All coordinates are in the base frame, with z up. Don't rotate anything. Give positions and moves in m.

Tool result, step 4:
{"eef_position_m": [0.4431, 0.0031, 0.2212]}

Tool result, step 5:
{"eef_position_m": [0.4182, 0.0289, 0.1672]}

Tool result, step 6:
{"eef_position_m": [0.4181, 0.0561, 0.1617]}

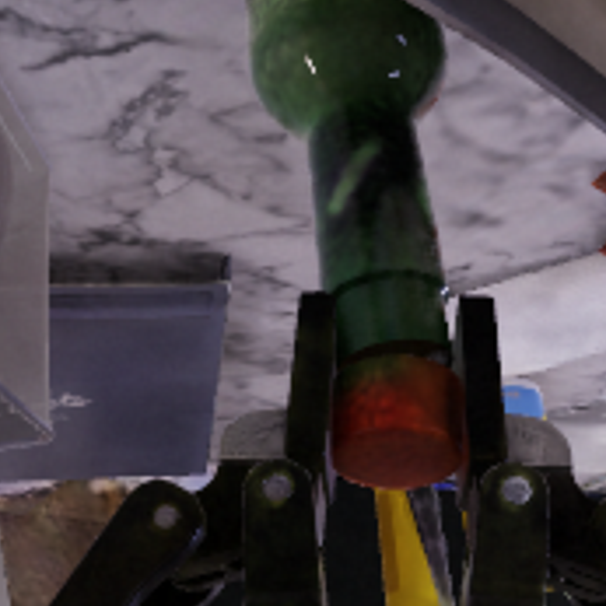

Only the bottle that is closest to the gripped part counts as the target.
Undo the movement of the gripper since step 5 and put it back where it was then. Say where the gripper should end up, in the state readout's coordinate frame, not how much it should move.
[0.4182, 0.0289, 0.1672]
